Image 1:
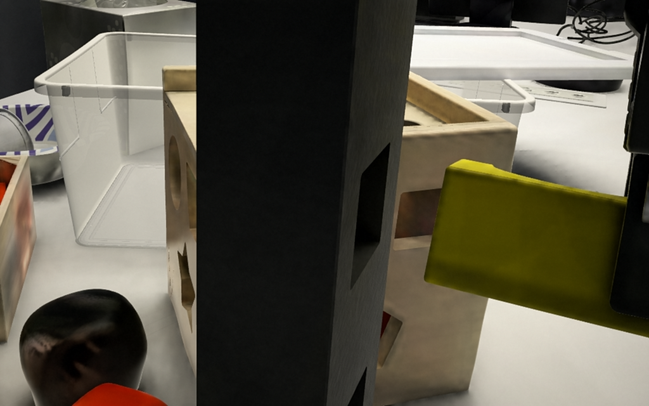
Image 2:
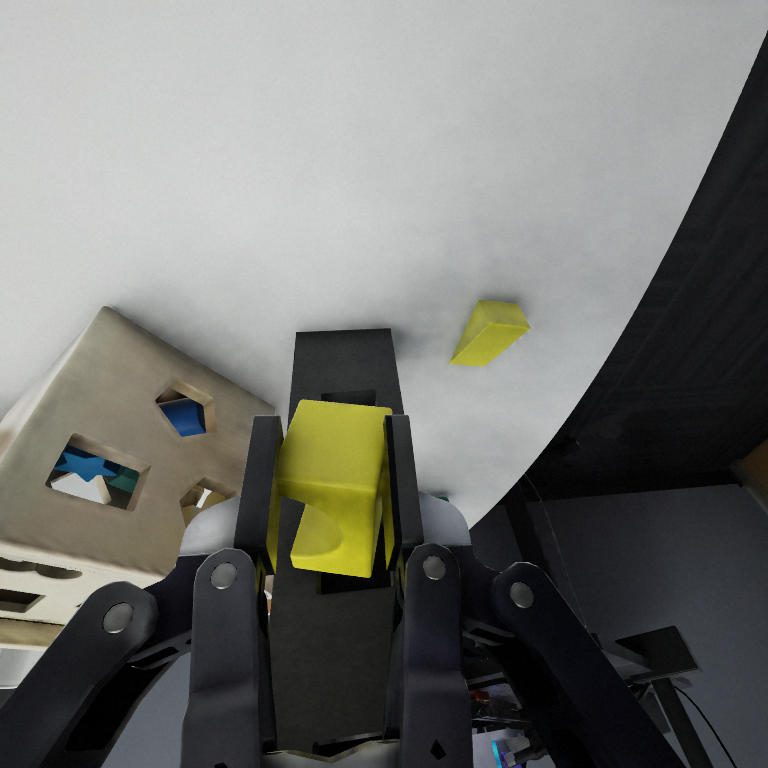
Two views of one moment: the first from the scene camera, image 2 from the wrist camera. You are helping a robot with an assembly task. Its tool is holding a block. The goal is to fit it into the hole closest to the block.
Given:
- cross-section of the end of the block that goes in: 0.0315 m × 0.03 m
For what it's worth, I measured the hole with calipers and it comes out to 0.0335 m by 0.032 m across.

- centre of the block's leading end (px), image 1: x=442, y=216
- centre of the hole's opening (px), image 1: x=371, y=213
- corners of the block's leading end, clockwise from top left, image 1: x=445, y=163, x=460, y=158, x=439, y=261, x=422, y=282
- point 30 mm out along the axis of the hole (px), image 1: x=479, y=233
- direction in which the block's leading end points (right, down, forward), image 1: [-0.94, -0.21, 0.28]
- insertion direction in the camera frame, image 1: [-0.95, -0.17, 0.27]
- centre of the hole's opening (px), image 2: x=354, y=549
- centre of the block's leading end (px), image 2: x=341, y=533
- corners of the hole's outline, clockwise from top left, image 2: x=317, y=516, x=387, y=511, x=395, y=587, x=316, y=594
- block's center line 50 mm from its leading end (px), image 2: x=334, y=459
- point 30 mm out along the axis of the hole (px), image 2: x=351, y=517
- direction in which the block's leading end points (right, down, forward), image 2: [-0.03, 0.71, 0.70]
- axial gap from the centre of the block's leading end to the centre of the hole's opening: 19.0 mm
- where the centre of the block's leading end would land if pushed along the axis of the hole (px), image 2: x=343, y=553
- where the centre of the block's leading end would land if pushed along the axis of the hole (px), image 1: x=375, y=204
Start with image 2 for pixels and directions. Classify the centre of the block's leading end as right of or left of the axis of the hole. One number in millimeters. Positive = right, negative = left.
-4.8
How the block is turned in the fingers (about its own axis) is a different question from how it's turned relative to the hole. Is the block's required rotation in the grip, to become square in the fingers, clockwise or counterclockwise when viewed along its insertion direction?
Counterclockwise
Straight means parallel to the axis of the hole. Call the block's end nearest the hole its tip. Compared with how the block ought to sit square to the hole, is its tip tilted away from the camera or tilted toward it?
Toward it
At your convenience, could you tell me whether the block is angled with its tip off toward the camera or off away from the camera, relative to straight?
Toward
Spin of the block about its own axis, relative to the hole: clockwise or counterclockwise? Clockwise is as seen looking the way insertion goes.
clockwise
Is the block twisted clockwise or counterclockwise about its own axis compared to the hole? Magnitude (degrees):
clockwise, 13°
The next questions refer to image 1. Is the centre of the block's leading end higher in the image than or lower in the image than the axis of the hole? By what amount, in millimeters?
higher, 2.7 mm
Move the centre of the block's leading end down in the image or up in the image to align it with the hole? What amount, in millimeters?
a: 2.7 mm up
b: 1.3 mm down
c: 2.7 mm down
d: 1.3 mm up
c
